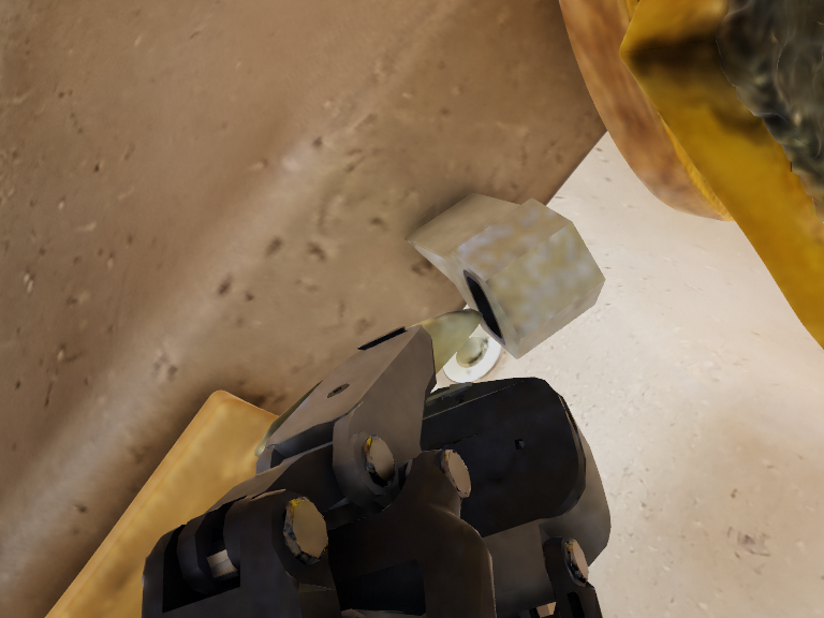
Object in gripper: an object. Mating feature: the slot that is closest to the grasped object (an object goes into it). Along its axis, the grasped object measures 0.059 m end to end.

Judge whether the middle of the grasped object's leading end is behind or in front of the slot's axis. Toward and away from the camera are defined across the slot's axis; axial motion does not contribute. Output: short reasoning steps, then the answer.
Leading end at [480, 311], slot at [483, 307]
Gap along the axis ≈ 0.6 mm
Pushed straight in, it lands at [483, 310]
Its miss has a component of 2.5 px away from the viewer
Scale that way ≈ 1.04 px/mm
Offset = 2.5 / 1.04 = 2.4 mm
Answer: Behind
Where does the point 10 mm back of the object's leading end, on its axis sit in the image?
[445, 335]
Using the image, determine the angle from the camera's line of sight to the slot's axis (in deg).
76°
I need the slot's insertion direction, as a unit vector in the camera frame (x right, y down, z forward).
[0.82, -0.55, 0.16]
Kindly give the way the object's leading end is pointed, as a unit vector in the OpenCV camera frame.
[0.82, -0.55, 0.15]
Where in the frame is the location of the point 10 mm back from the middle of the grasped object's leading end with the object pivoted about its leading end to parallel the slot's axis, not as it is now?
[445, 336]
